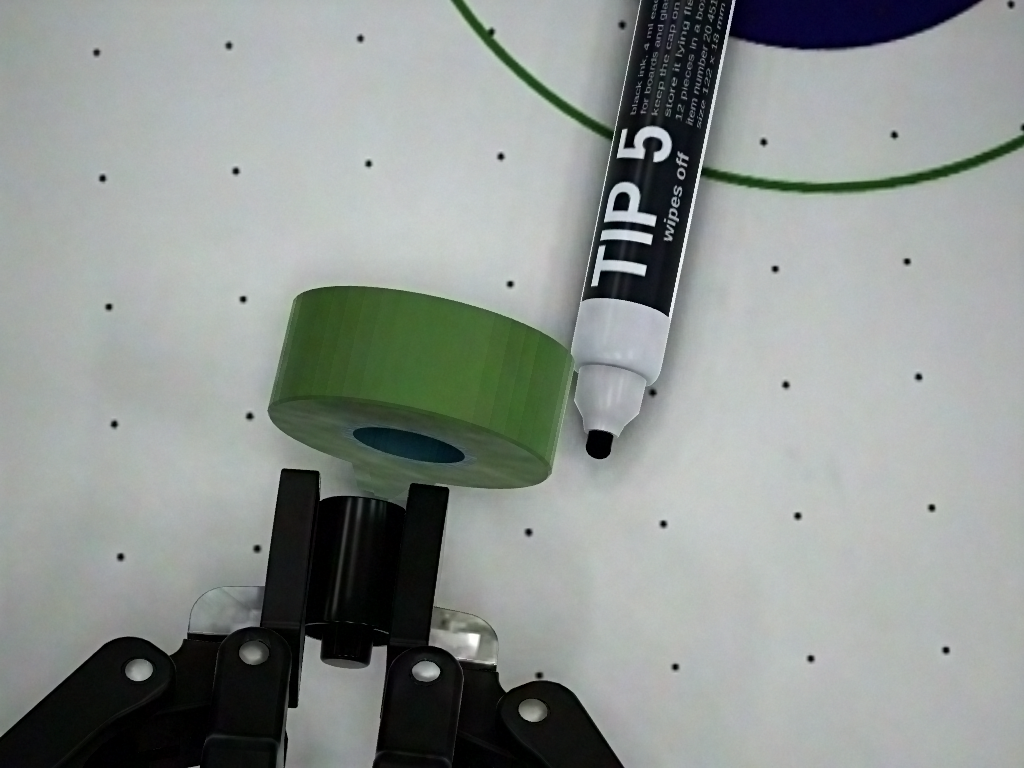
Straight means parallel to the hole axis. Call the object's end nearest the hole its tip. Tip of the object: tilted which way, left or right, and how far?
6° to the left
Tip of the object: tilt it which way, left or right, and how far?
6° to the right
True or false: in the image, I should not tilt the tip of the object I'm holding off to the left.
True
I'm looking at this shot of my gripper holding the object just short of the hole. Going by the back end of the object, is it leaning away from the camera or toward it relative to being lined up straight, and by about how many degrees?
Toward the camera, 2°
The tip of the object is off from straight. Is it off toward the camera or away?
away
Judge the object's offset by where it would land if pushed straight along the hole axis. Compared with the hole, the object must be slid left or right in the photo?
Right
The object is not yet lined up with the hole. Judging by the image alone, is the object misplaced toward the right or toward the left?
Toward the left
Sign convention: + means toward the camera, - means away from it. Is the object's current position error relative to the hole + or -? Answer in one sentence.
The error is +.
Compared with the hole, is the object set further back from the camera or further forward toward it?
Further forward
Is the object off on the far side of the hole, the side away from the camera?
No
